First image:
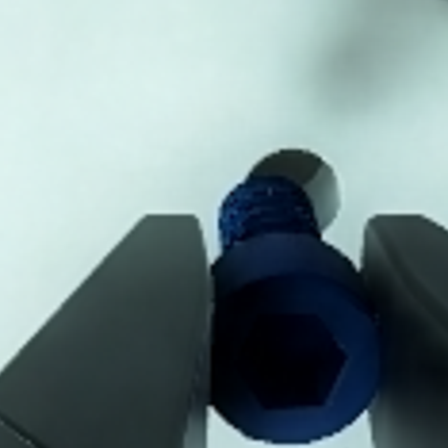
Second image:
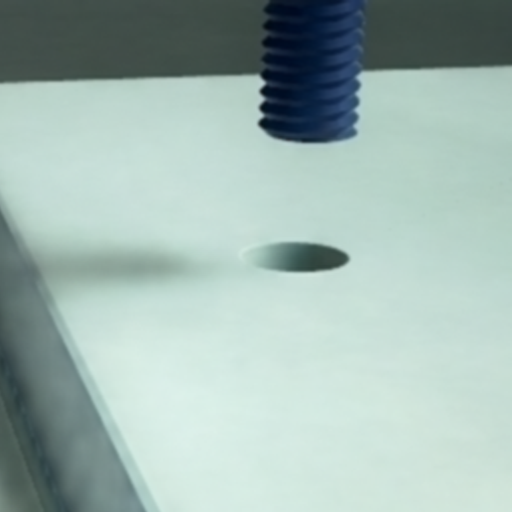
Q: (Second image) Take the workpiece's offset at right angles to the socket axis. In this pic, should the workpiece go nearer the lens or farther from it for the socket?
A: Farther
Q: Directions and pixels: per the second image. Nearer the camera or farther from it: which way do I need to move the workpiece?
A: Farther from it.
